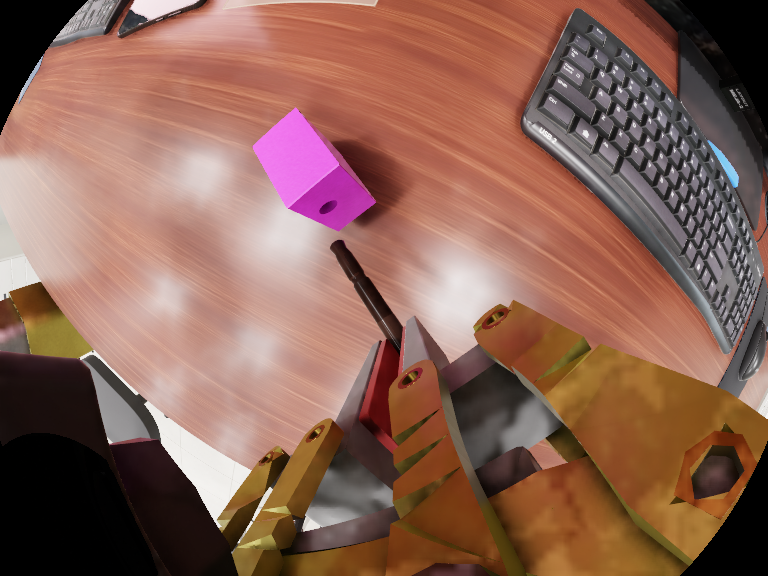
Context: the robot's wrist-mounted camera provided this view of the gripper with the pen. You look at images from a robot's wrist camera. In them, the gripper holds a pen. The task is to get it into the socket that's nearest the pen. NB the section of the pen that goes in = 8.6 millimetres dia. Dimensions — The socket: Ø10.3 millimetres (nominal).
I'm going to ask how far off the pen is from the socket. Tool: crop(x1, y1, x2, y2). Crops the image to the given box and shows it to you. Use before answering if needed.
crop(270, 160, 420, 310)
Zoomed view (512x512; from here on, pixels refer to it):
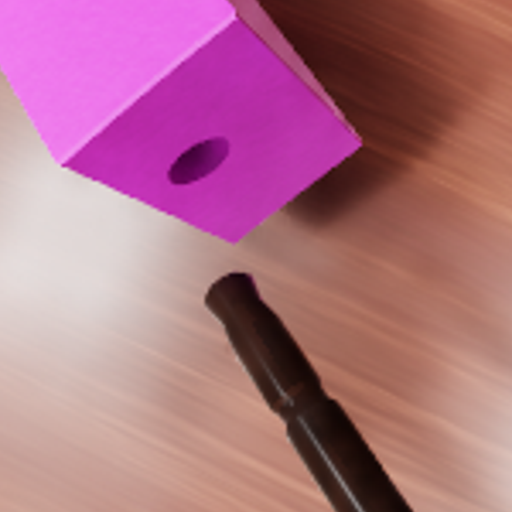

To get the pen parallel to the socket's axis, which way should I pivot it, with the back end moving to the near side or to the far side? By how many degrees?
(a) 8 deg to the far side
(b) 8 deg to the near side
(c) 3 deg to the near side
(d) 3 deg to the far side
a

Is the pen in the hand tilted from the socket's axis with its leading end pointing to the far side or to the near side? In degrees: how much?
far side, 8 deg

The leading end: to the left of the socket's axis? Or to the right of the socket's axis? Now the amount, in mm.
left, 6.7 mm

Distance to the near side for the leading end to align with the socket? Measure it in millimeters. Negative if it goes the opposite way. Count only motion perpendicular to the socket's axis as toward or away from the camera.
5.5
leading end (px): (226, 287)
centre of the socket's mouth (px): (199, 161)
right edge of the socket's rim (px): (229, 142)
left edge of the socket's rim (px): (169, 181)
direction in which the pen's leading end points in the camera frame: [-0.55, -0.79, 0.27]
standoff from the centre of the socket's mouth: 16.6 mm
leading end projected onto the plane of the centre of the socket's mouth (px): (170, 200)
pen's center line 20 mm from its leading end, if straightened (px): (299, 401)
